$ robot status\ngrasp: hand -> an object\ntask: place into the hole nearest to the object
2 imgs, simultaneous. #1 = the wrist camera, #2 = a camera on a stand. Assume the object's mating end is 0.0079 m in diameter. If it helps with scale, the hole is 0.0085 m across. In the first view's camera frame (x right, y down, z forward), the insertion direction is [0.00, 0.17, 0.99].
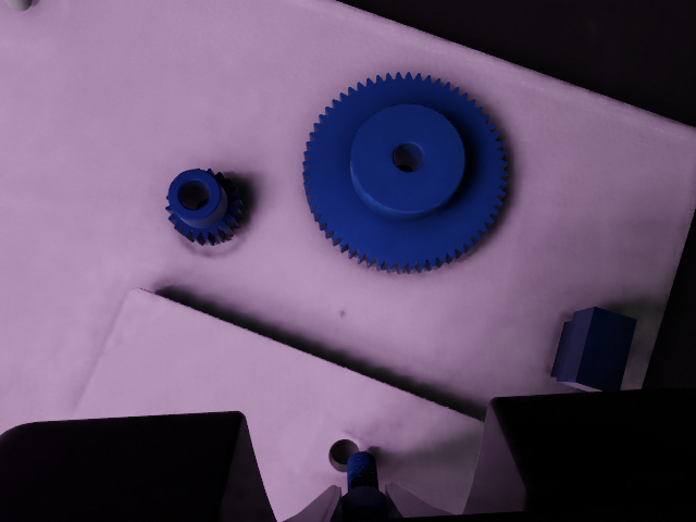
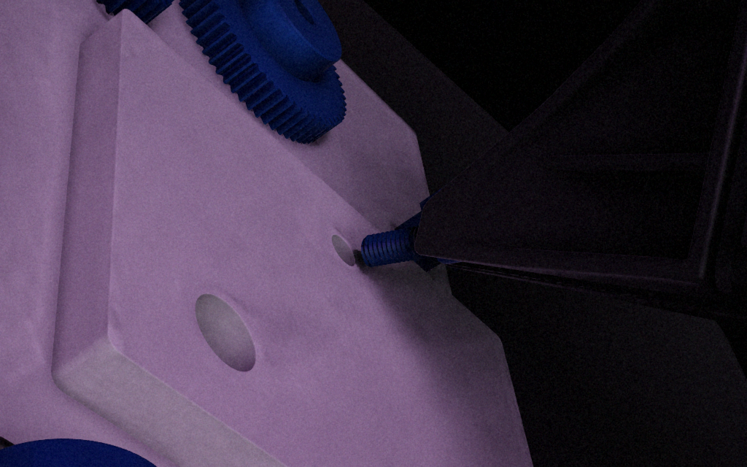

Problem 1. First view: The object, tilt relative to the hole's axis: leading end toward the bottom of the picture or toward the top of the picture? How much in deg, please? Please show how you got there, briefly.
Leading end at (361, 463)
20 mm back along its center line: (364, 508)
If it were straight, that would be at (363, 475)
The difference has a component of 34.6 px toward the bottom of the picture
At about 4.36 px/mm, that's 34.6 / 4.36 = 7.9 mm
Its tail end leans asin(7.9 / 20) = 23° that way, so its leading end points toward the top of the picture
=> Up, 23°
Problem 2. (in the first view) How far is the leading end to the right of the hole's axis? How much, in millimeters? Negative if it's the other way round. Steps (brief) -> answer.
Leading end at (361, 463), hole at (344, 455)
Gap along the axis ≈ 4.1 mm
Pushed straight in, it lands at (361, 461)
Its miss has a component of 16.2 px to the right
Scale that way ≈ 3.62 px/mm
Offset = 16.2 / 3.62 = 4.5 mm
=> +4.5
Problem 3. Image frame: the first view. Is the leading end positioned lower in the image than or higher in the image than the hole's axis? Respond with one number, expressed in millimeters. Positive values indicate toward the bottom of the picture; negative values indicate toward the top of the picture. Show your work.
Leading end at (361, 463), hole at (344, 455)
Gap along the axis ≈ 4.1 mm
Pushed straight in, it lands at (361, 461)
Its miss has a component of 5.8 px toward the bottom of the picture
Scale that way ≈ 3.75 px/mm
Offset = 5.8 / 3.75 = 1.5 mm
=> +1.5
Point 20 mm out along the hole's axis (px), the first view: (344, 466)
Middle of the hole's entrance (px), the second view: (343, 250)
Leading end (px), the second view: (369, 251)
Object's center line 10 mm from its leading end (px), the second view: (404, 244)
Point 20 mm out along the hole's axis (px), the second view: (409, 206)
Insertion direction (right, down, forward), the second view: [-0.78, 0.52, 0.35]
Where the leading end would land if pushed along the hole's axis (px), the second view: (356, 260)
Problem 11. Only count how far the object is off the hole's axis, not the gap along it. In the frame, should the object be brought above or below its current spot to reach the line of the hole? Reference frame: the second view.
Above
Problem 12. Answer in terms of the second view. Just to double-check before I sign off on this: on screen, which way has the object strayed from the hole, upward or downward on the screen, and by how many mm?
Downward, 3.7 mm
